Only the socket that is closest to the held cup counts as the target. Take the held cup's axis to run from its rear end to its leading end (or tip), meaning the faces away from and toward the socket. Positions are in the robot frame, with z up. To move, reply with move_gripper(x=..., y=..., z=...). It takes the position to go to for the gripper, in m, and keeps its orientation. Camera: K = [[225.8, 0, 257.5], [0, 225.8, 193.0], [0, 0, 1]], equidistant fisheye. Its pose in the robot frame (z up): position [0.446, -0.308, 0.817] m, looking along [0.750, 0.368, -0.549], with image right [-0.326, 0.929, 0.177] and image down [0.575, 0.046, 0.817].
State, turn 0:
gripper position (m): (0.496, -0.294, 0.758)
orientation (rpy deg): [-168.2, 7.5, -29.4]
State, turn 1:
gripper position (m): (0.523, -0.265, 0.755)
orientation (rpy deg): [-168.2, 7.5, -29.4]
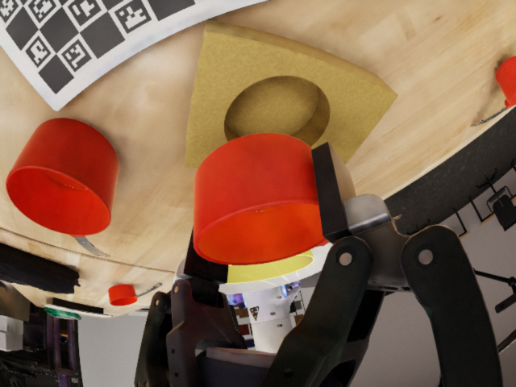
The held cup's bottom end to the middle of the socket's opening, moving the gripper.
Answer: move_gripper(x=0.512, y=-0.249, z=0.722)
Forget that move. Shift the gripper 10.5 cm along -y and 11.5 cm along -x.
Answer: move_gripper(x=0.408, y=-0.370, z=0.755)
